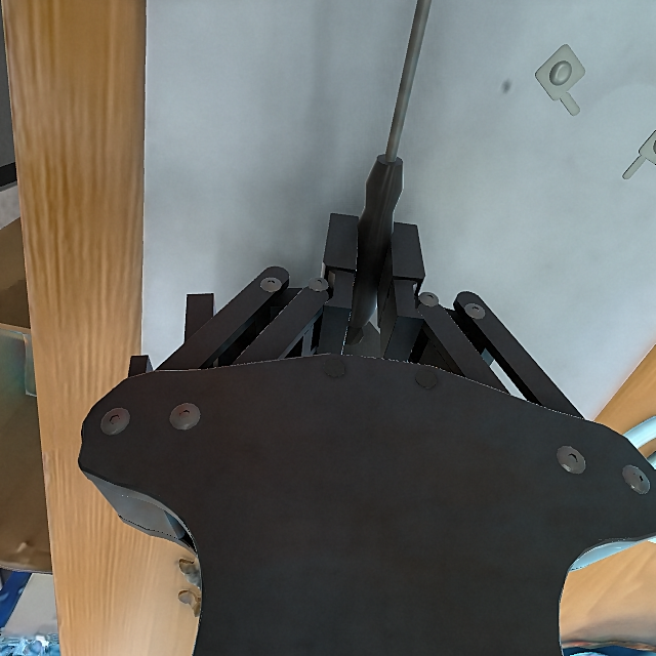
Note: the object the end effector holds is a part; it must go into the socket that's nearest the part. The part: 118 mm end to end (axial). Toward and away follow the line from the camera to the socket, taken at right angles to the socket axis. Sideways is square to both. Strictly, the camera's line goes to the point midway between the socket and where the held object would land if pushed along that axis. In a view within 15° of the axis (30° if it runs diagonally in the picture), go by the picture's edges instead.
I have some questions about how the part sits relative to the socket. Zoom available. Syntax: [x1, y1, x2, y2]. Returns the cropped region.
[300, 210, 450, 360]
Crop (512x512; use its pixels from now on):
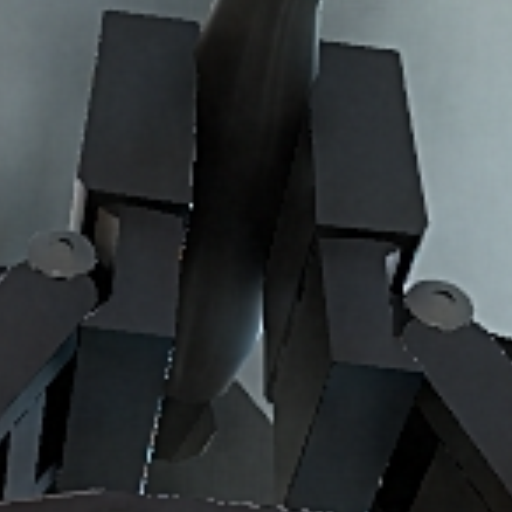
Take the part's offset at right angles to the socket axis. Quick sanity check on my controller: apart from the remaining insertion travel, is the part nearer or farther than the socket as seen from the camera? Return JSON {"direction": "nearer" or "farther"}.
{"direction": "farther"}
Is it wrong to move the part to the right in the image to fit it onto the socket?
Yes
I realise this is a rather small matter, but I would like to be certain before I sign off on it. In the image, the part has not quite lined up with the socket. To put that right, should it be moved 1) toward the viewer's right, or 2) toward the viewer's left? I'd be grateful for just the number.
2
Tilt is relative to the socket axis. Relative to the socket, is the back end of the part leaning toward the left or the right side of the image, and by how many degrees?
Toward the left side, 14 degrees
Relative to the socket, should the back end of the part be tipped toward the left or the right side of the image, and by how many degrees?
Toward the right side, 14 degrees
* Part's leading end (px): [186, 378]
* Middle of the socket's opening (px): [148, 403]
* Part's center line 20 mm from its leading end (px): [225, 198]
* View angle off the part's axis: 47°
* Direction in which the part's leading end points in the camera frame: [-0.11, 0.70, 0.71]
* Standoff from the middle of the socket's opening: 1 mm
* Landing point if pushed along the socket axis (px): [182, 384]
